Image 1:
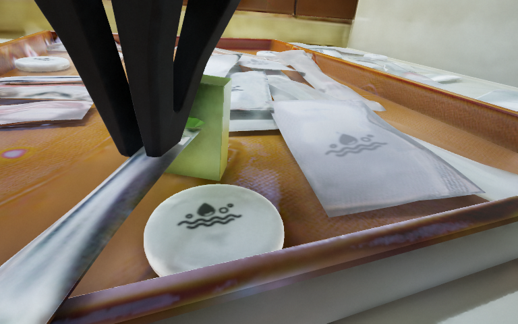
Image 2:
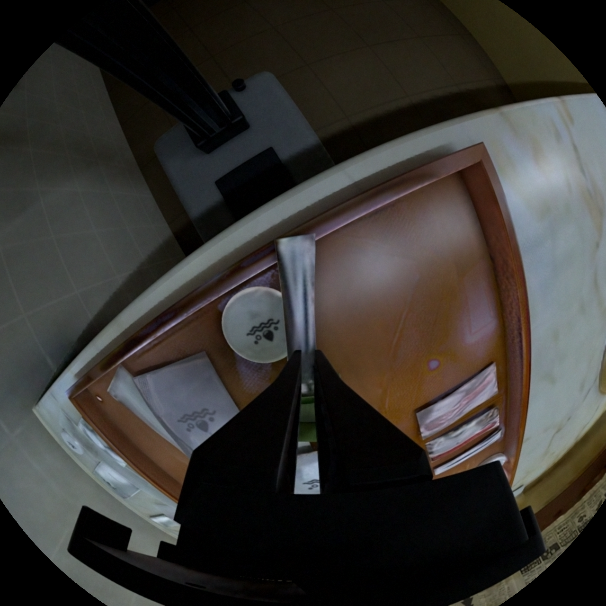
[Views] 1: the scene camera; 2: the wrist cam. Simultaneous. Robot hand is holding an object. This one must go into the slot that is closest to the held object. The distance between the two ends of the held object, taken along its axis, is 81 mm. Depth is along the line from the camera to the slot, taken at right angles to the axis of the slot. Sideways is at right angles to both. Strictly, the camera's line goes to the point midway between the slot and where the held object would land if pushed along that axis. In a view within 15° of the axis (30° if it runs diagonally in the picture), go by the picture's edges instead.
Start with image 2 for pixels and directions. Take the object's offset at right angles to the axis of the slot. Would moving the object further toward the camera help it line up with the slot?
Yes

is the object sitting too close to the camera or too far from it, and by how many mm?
too far from the camera, 2.1 mm

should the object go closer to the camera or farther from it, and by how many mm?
closer to the camera, 2.1 mm
